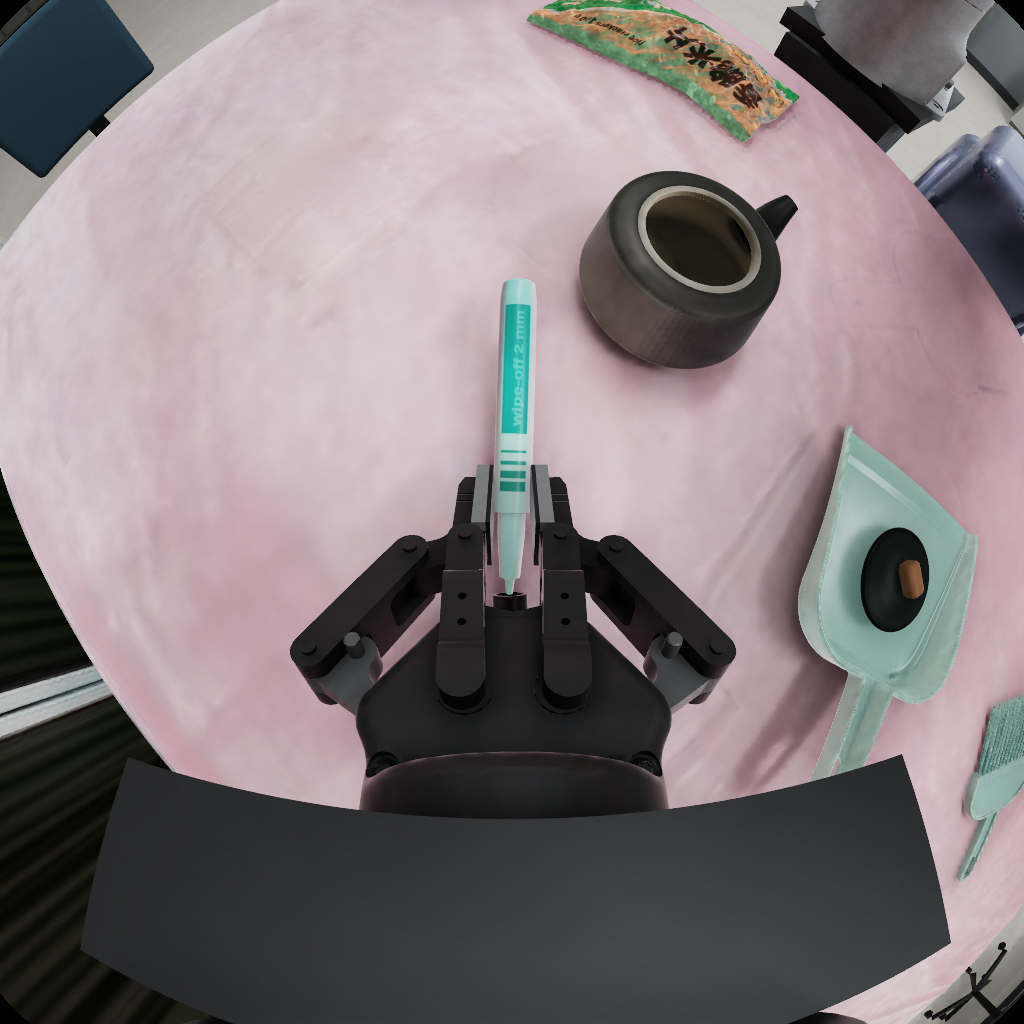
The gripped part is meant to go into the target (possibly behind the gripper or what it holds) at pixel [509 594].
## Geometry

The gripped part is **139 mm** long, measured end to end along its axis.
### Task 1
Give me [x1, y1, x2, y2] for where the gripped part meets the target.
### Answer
[450, 520, 550, 620]
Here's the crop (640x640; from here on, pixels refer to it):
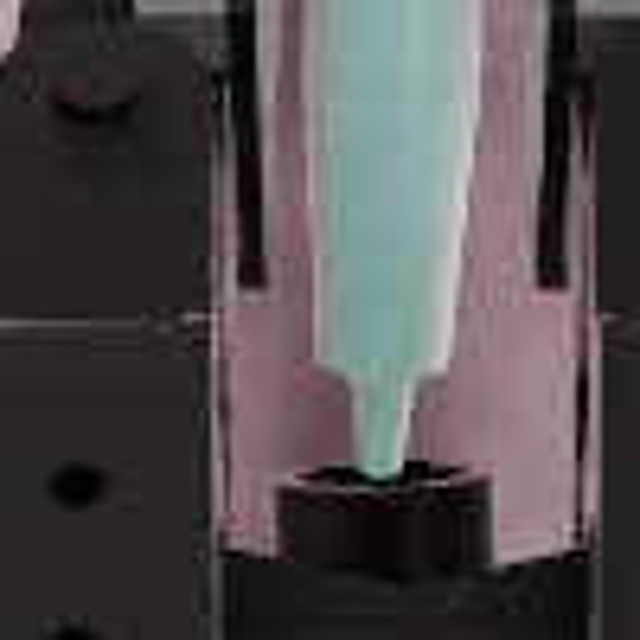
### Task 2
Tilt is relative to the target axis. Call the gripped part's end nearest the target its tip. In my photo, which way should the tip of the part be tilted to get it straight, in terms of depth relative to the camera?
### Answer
Toward the camera
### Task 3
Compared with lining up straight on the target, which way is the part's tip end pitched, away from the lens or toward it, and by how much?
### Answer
Away from the lens, 8°
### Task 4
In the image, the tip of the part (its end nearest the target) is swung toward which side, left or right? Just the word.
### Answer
left
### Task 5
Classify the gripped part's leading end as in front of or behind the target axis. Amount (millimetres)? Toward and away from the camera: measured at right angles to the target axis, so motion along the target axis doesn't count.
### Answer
Unclear from this view: probably between 11 mm in front and 4 mm behind. I'd look again from closer, or from another side.
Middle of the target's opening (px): [381, 474]
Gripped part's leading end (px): [379, 475]
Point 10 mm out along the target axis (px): [376, 336]
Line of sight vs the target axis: 82 deg
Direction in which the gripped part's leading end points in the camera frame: [-0.03, 0.99, 0.10]
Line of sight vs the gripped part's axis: 75 deg
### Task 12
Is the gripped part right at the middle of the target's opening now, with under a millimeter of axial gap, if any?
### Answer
Yes
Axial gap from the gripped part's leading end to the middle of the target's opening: 1 mm
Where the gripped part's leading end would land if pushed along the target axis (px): [379, 488]
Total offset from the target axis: 7 mm
